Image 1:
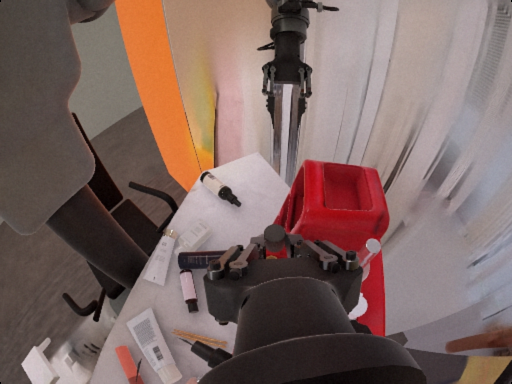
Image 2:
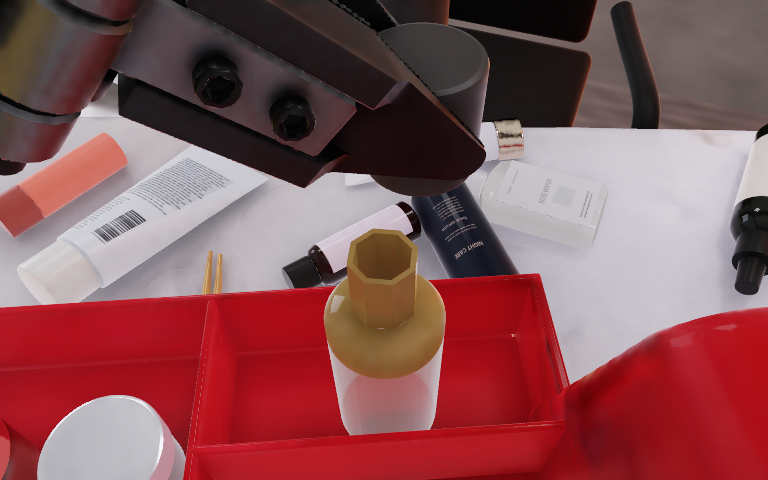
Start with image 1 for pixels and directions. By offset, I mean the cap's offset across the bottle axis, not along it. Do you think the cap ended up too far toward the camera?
No
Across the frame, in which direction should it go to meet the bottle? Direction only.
left
